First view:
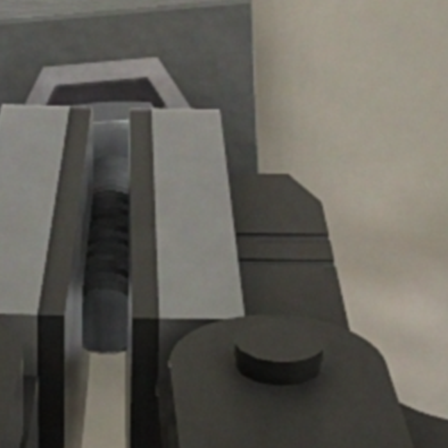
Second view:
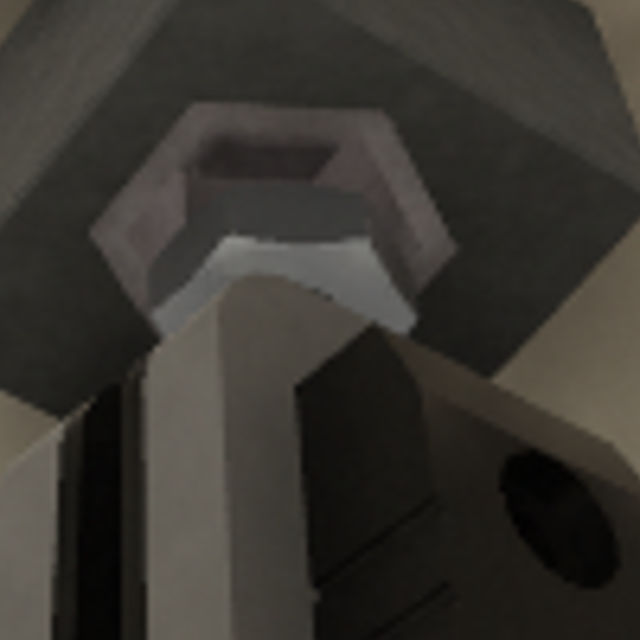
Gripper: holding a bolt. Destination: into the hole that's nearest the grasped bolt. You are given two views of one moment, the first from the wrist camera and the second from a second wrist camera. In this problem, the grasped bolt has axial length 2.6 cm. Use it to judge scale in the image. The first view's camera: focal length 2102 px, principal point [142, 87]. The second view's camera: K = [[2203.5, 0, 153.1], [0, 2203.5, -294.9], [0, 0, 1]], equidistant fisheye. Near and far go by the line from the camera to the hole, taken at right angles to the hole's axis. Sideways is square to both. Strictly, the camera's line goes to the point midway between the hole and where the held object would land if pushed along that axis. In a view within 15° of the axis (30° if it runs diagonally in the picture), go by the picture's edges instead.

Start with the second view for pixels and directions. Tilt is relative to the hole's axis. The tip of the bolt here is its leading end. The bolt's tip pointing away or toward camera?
toward
